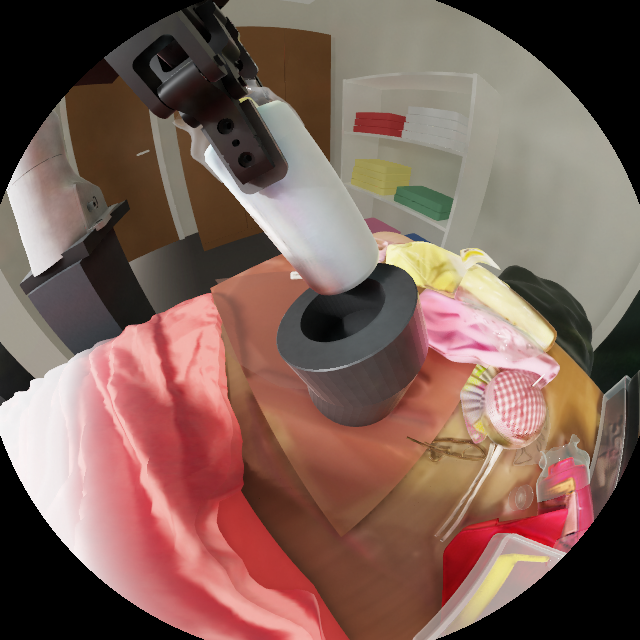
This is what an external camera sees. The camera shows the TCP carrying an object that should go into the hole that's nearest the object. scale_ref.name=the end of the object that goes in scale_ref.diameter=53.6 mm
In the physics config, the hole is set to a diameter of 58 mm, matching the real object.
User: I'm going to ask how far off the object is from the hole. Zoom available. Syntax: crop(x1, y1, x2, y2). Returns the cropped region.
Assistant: crop(240, 150, 490, 400)
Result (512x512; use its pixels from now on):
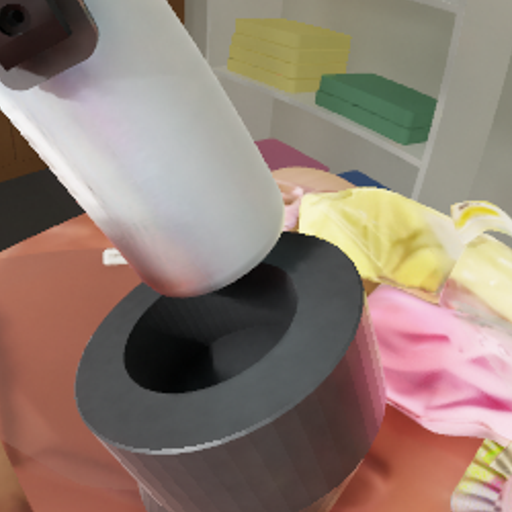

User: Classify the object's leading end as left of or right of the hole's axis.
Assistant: Right

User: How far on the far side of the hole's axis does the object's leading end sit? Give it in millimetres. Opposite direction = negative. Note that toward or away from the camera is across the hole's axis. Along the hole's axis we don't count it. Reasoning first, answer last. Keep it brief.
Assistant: Leading end at (213, 240), hole at (206, 320)
Gap along the axis ≈ 12.5 mm
Pushed straight in, it lands at (228, 269)
Its miss has a component of 35.0 px farther from the camera
Scale that way ≈ 1.63 px/mm
Offset = 35.0 / 1.63 = 21.5 mm
Final answer: +21.5

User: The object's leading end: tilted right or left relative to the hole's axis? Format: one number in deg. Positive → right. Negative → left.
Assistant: +6

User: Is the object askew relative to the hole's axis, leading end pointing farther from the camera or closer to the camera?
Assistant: Farther
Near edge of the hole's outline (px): (231, 378)
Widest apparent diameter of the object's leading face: 155 px
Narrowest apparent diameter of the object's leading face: 88 px
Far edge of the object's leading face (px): (193, 208)
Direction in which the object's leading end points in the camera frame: [0.52, 0.56, 0.64]
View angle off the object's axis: 56°
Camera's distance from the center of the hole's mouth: 14.7 cm
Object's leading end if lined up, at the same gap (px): (189, 288)
